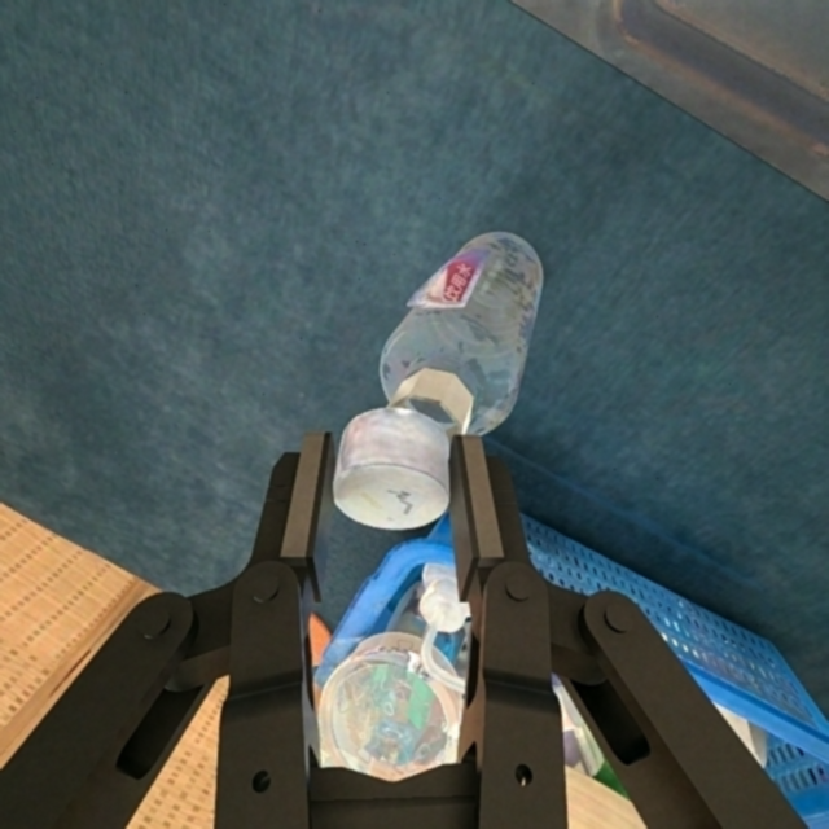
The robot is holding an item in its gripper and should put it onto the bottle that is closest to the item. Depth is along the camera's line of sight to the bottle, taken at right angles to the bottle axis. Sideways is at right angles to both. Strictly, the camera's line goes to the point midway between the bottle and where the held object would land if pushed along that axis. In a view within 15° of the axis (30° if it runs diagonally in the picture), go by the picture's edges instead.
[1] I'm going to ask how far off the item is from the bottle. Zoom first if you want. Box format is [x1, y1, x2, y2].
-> [320, 370, 490, 540]
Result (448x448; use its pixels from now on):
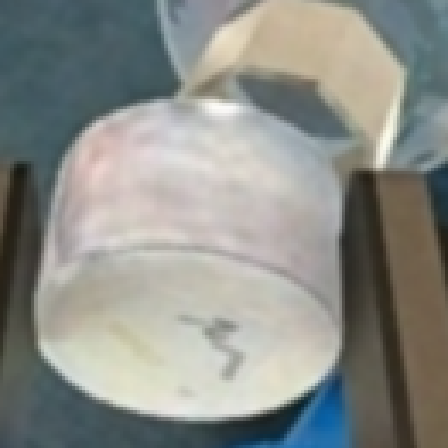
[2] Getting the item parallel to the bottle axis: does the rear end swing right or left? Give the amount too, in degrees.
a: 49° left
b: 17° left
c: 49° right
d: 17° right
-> b
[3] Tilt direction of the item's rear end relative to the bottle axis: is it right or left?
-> right
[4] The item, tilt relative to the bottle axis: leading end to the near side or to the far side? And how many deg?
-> 7° to the near side
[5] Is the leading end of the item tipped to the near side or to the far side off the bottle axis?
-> near side
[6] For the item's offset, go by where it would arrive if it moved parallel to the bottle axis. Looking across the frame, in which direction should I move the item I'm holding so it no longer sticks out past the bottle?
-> To the right.
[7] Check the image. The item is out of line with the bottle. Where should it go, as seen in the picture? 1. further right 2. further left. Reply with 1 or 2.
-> 1
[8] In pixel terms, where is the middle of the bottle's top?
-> [268, 158]
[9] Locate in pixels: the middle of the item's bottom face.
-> [201, 189]
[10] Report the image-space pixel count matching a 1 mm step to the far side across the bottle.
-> 6.3
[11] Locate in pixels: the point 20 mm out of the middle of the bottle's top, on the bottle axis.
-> [219, 260]
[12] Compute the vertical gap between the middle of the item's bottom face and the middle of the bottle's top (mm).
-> 9.8
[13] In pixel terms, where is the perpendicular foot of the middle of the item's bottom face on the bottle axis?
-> [245, 205]
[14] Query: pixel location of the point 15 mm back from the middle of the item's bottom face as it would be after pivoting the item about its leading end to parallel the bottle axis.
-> [156, 270]
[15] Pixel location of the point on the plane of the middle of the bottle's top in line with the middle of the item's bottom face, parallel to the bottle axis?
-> [226, 143]
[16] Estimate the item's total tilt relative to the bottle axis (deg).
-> 19
